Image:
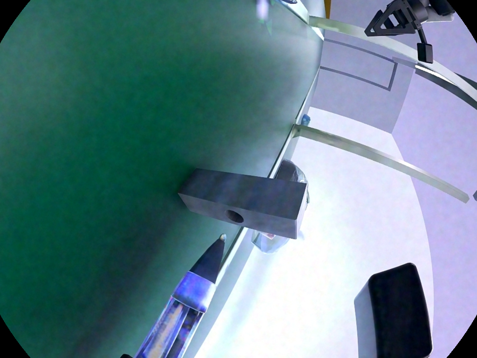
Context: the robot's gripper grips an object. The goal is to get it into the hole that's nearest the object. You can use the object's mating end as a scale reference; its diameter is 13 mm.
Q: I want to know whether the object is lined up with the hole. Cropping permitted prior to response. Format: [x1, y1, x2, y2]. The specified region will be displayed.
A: [160, 190, 280, 310]
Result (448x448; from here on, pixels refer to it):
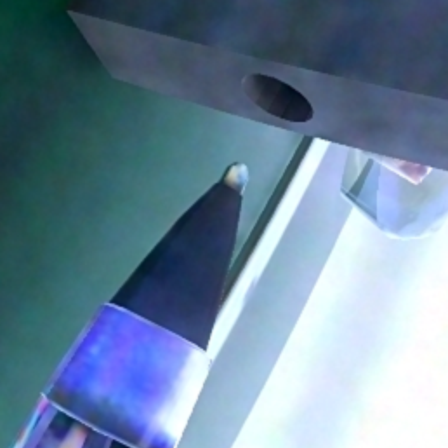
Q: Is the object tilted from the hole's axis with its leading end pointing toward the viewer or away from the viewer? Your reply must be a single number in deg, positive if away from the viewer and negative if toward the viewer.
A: +2
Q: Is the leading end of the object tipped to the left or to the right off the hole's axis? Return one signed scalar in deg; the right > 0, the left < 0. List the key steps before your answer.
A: Leading end at (241, 165)
50 mm back along its center line: (107, 422)
If it were straight, that would be at (99, 417)
The difference has a component of 9.5 px to the right
At about 6.49 px/mm, that's 9.5 / 6.49 = 1.5 mm
Its back end leans asin(1.5 / 50) = 2° that way, so its leading end points to the left
So: -2
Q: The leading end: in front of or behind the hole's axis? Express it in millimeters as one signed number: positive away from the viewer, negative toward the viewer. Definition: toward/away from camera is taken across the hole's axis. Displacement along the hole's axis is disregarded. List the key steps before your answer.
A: Leading end at (241, 165), hole at (276, 98)
Gap along the axis ≈ 13.6 mm
Pushed straight in, it lands at (274, 104)
Its miss has a component of 6.1 px away from the viewer
Scale that way ≈ 2.32 px/mm
Offset = 6.1 / 2.32 = 2.6 mm
So: +2.6
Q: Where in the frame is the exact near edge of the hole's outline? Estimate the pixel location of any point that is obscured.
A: (285, 82)
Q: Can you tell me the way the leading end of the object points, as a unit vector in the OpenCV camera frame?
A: [0.39, -0.69, 0.61]
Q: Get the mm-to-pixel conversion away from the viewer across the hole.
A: 2.4
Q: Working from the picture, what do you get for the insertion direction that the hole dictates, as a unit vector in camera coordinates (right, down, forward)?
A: [0.42, -0.69, 0.59]
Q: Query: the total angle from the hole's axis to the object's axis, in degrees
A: 2°
